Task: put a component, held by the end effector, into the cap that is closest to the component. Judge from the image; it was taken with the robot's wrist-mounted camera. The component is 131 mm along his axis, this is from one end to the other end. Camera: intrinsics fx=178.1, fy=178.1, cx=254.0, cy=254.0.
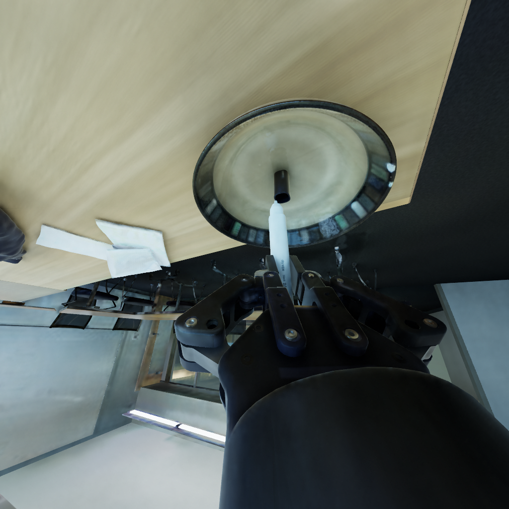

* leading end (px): [275, 201]
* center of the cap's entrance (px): [282, 198]
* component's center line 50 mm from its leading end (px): [278, 238]
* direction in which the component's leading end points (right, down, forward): [-0.01, -0.90, 0.43]
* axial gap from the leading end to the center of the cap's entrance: 3.1 mm
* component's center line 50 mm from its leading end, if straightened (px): [276, 239]
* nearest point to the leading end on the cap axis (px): [282, 200]
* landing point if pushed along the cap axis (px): [275, 198]
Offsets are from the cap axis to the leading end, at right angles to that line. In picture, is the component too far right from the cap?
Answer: No
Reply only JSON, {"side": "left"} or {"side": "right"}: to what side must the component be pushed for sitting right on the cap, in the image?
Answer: {"side": "right"}
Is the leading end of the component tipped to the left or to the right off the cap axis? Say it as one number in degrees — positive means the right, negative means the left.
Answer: -2.3
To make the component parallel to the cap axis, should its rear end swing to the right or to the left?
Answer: left
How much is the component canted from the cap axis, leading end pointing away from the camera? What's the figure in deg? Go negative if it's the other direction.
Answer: 0.9
